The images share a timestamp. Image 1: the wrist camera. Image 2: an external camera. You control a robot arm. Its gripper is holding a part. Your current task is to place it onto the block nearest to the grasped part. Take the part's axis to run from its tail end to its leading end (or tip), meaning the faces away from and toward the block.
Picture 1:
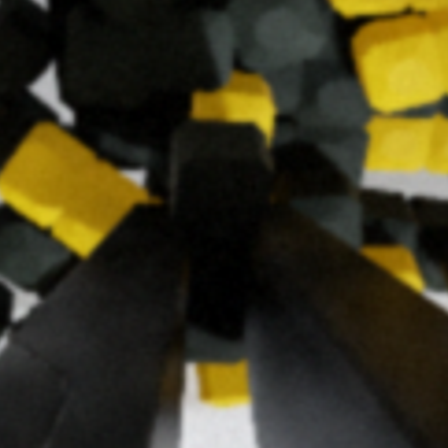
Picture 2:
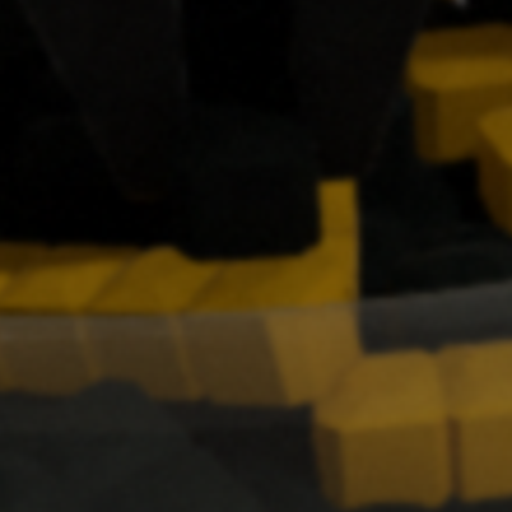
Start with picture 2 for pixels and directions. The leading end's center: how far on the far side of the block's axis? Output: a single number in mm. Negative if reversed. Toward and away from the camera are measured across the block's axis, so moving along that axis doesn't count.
-2.8
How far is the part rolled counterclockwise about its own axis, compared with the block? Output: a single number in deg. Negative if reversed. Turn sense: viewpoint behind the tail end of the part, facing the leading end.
3
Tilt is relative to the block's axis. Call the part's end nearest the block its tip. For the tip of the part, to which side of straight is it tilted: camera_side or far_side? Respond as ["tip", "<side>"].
["tip", "far_side"]
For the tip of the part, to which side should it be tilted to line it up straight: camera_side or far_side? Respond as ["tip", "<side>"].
["tip", "camera_side"]
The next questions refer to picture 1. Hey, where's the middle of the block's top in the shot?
(230, 163)
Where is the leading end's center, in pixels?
(210, 224)
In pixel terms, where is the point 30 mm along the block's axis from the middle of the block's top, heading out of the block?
(271, 354)
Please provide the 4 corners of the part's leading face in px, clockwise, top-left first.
(174, 118), (268, 121), (242, 320), (157, 317)
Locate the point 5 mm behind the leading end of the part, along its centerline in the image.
(214, 256)
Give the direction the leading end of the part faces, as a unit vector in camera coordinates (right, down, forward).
[-0.01, -0.49, 0.87]
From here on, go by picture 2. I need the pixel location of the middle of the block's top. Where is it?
(290, 218)
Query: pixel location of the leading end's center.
(244, 145)
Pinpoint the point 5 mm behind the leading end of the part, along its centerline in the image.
(238, 74)
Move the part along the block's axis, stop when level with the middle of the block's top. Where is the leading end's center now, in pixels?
(251, 245)
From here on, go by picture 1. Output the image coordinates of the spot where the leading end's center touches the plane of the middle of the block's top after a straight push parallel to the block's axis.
(204, 187)
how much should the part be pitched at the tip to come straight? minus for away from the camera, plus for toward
-4°
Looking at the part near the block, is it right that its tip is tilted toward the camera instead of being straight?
Yes
